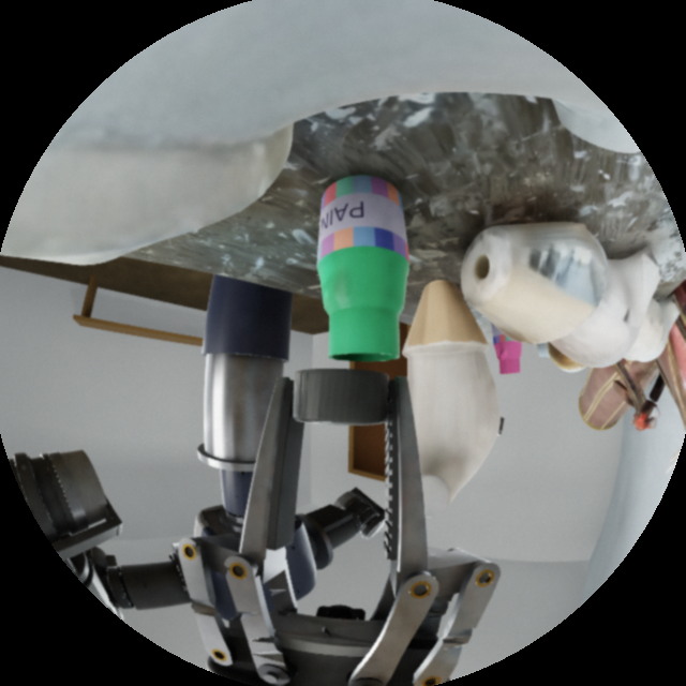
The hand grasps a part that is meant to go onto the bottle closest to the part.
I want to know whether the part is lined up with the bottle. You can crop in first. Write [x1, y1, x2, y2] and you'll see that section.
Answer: [200, 270, 410, 480]
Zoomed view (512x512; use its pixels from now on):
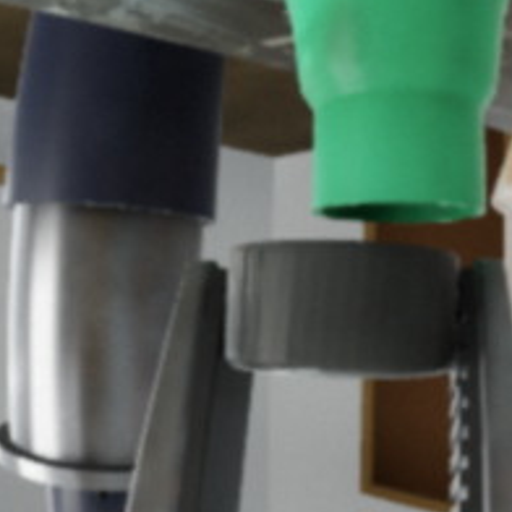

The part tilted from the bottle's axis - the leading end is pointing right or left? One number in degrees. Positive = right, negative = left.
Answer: +1

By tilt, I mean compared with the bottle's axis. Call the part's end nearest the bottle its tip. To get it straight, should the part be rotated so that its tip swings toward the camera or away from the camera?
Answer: Toward the camera

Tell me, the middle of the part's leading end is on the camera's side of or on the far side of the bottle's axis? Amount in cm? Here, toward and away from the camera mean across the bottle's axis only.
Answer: Unclear from this view: somewhere between 0.70 cm to the camera's side and 0.80 cm to the far side. A closer look or another angle would help.

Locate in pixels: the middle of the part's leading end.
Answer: [343, 257]

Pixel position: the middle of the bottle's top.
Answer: [399, 213]

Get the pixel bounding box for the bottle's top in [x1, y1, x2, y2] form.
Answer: [312, 201, 486, 222]

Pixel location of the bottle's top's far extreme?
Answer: [395, 222]

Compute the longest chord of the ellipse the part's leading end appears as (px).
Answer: 230

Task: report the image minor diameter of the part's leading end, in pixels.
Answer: 29

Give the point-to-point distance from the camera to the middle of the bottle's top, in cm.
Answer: 9.6 cm

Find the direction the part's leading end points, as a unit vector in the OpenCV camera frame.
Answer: [0.03, -0.97, 0.25]

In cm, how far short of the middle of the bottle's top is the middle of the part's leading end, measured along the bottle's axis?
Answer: 0.72 cm

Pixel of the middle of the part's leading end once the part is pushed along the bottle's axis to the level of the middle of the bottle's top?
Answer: [344, 211]

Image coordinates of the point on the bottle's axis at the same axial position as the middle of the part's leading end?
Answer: [398, 258]
